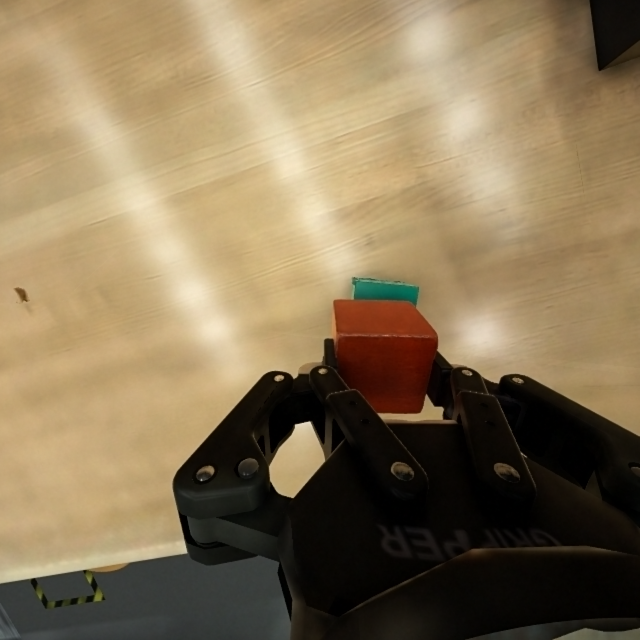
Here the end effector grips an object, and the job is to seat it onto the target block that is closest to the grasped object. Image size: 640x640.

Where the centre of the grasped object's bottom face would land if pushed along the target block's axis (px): [366, 330]

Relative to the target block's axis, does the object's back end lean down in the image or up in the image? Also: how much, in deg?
Down, 14 degrees

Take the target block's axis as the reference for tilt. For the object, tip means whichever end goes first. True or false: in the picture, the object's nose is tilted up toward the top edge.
True
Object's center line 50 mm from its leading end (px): [383, 377]
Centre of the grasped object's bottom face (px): [367, 333]
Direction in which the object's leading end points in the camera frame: [0.00, -0.42, 0.91]

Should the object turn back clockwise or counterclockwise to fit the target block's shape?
clockwise

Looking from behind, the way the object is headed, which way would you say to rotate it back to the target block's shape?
Clockwise.
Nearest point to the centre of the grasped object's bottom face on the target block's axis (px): [383, 316]

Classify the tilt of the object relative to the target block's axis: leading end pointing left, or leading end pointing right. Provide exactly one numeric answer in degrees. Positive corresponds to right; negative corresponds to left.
-4

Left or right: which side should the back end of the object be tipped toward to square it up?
Left
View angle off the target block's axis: 12 degrees

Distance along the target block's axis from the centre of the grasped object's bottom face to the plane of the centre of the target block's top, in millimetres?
Unclear when looking along the axis: about 0 to 20 mm. A side view would help.

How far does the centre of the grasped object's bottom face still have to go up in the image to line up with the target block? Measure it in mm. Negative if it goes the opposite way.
11.9

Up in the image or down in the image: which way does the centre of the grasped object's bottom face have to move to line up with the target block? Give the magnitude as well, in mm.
Up, 11.9 mm
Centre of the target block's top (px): [382, 314]
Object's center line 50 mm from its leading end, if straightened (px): [377, 355]
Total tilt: 15 degrees
